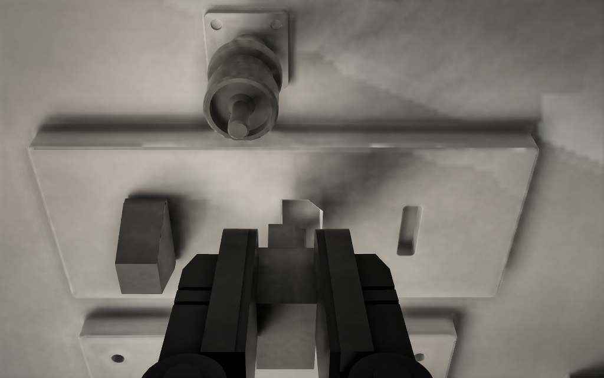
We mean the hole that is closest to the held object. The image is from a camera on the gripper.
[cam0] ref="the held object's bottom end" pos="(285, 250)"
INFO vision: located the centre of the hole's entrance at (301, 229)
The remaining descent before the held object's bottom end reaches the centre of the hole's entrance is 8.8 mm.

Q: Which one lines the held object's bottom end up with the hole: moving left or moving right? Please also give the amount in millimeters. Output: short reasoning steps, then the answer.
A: Leading end at (285, 250), hole at (301, 229)
Gap along the axis ≈ 8.8 mm
Pushed straight in, it lands at (286, 225)
Its miss has a component of 15.7 px left
Scale that way ≈ 4.01 px/mm
Offset = 15.7 / 4.01 = 3.9 mm
Answer: Right, 3.9 mm

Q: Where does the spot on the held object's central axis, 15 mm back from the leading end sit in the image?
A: (285, 298)

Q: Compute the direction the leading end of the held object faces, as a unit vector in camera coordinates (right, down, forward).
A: [-0.02, -0.62, 0.79]

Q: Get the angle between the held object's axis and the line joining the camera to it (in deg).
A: 44°

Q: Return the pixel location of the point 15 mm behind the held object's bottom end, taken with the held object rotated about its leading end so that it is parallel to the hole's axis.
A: (285, 297)
